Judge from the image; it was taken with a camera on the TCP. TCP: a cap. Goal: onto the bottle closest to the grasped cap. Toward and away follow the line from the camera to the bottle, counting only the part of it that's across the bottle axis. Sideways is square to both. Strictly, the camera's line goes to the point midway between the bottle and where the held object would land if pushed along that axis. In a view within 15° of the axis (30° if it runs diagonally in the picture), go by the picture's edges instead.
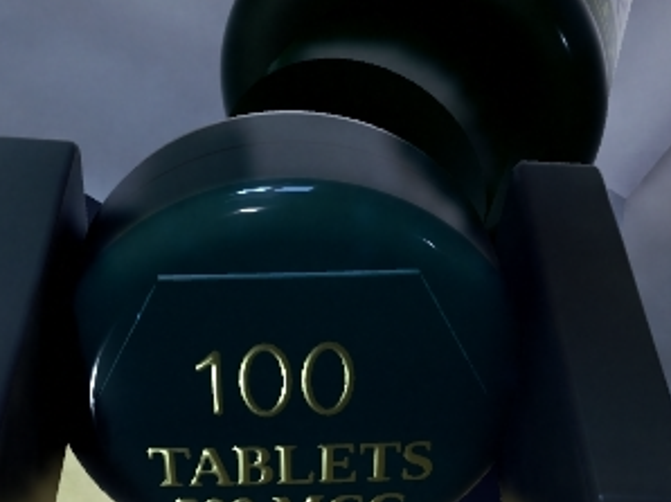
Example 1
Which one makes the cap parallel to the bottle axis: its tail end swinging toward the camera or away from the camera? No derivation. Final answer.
away

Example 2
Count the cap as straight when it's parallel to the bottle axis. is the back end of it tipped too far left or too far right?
right

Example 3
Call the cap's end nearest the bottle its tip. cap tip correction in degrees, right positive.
18
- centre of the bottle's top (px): (346, 190)
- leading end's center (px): (286, 299)
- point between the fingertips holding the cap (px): (294, 230)
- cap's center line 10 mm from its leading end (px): (289, 364)
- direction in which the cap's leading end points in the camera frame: [-0.03, -0.53, 0.85]
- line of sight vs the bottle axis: 33°
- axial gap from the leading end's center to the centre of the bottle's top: 21 mm
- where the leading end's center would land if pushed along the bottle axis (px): (350, 194)
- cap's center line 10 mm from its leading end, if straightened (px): (248, 362)
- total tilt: 21°
